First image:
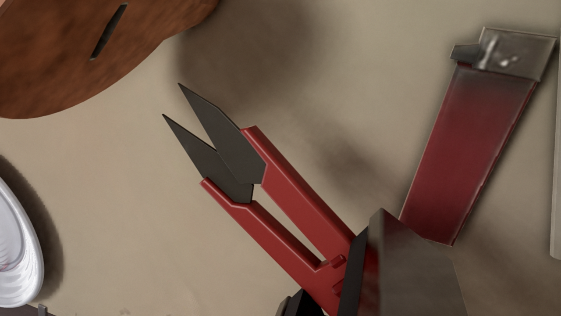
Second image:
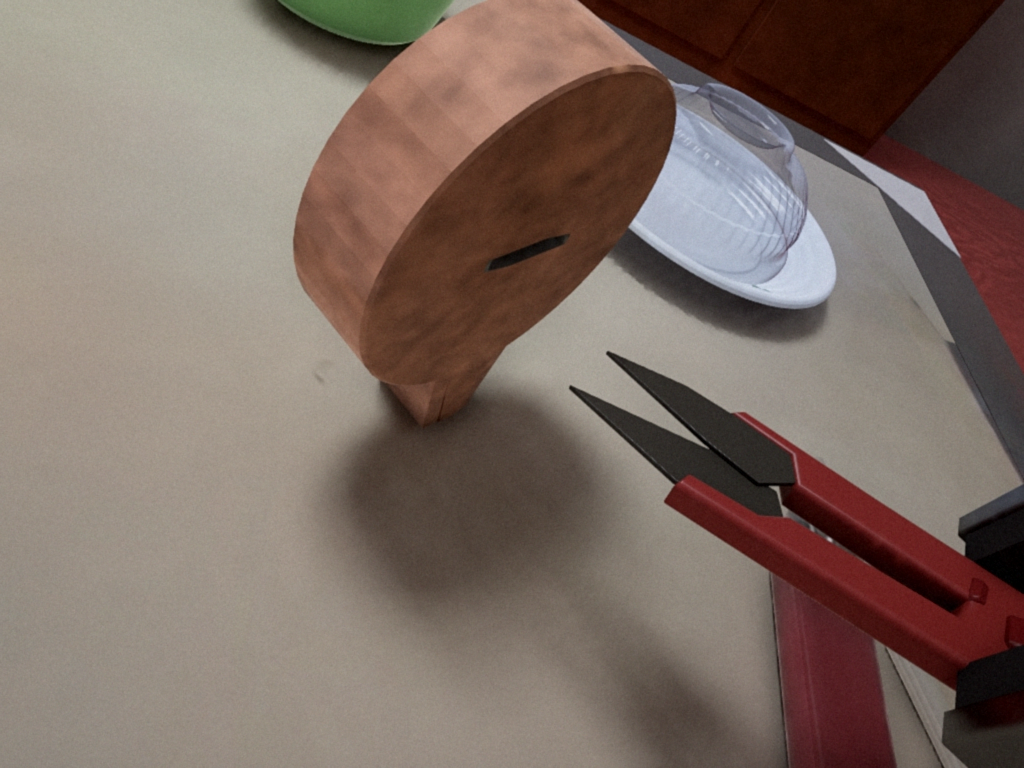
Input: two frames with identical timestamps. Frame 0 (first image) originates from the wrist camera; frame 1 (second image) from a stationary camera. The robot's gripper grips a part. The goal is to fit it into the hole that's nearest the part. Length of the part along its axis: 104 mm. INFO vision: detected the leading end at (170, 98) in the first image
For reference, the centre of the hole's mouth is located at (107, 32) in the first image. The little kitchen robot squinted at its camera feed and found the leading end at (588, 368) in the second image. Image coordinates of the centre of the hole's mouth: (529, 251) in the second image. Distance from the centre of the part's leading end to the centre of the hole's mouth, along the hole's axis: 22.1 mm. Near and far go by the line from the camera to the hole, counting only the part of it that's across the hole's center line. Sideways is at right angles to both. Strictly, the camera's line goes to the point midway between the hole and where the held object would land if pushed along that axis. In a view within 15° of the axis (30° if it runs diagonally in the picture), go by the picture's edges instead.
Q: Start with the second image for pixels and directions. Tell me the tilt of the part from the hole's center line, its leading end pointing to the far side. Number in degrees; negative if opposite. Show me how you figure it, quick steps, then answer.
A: If it were straight, the part would be seen about 78° from end-on
It's seen about 77° from end-on
Its rear end leans 78 - 77 = 1° to the near side, so its leading end points to the far side
Final answer: 1
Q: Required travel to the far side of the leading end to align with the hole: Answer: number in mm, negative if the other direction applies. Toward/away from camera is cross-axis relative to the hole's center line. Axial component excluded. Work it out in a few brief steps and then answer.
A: The second image: leading end at (588, 368), hole at (529, 251)
The first image: leading end at (170, 98), hole at (107, 32)
Let g be the gap along the axis, d the offset away from the second image's camera, and s the offset to the right in the second image
s ≈ -6.2 mm
In the second image it looks 20.5 mm out along the axis: 0.92 g + 0.38 d + 0.01 s = 20.5
In the first image it looks 0.2 mm across the axis (right is positive): 1.0 d + 0.05 s = 0.2
Solving: g = 22.1 mm, d = 0.5 mm
Final answer: -0.5
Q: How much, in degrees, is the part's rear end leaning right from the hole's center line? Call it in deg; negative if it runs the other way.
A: 14
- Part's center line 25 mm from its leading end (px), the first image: (228, 161)
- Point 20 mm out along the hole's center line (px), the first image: (160, 89)
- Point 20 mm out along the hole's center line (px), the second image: (607, 333)
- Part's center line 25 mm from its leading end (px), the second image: (721, 455)
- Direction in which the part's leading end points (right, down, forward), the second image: [-0.79, -0.54, 0.30]
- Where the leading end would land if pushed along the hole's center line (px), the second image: (504, 277)
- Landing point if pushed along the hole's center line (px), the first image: (115, 39)
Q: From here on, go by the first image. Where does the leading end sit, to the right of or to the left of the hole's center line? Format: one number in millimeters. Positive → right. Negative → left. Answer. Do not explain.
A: 0.2
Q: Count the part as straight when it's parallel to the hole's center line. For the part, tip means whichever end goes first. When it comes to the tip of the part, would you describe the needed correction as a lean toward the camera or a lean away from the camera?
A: Toward
